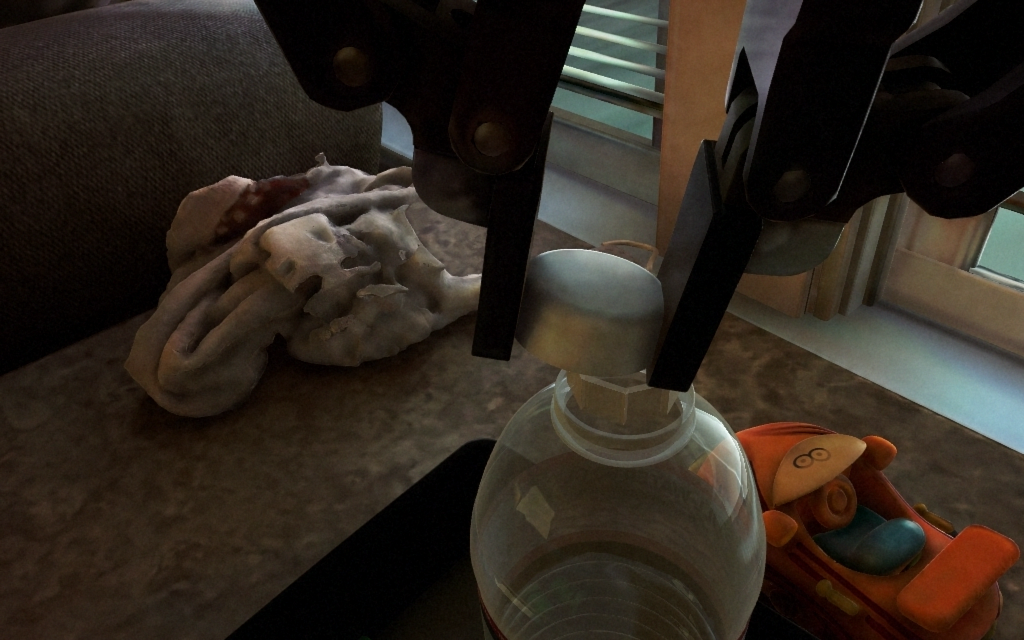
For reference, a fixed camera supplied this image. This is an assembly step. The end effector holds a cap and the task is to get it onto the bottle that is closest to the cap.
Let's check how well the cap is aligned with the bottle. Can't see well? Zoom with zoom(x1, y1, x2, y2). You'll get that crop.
zoom(420, 140, 790, 510)
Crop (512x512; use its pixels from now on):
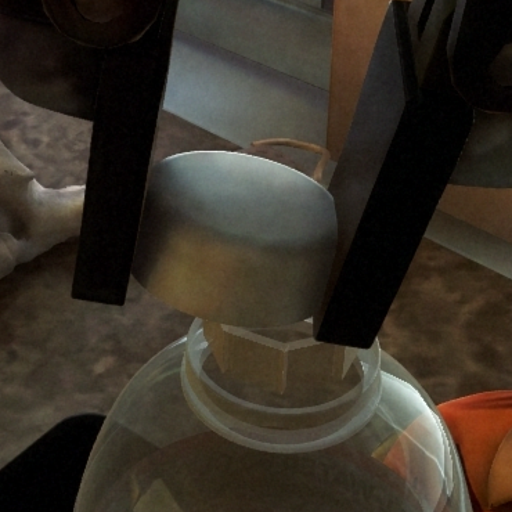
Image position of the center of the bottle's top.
[285, 295]
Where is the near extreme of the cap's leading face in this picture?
[224, 325]
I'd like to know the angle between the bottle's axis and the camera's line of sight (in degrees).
50 degrees
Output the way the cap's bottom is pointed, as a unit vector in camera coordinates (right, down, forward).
[-0.15, 0.85, 0.50]
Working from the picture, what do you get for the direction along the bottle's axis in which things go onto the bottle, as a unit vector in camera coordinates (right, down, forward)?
[0.04, 0.79, 0.61]
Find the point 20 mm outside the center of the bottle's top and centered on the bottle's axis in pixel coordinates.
[293, 168]
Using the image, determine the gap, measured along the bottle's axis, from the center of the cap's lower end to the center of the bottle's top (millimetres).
6 mm
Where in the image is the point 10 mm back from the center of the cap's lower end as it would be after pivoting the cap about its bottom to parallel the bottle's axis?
[228, 204]
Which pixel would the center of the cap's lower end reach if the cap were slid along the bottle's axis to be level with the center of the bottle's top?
[226, 302]
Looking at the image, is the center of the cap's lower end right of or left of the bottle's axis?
left
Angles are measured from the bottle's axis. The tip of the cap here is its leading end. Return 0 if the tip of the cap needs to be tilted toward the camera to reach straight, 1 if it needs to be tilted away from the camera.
1
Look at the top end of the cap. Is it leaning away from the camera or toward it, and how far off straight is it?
Away from the camera, 9 degrees
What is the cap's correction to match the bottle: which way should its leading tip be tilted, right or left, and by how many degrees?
Right, 10 degrees
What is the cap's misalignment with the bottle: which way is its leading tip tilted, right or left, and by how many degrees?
Left, 10 degrees
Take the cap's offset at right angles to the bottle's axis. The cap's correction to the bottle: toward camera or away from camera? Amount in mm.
Away from camera, 2 mm.
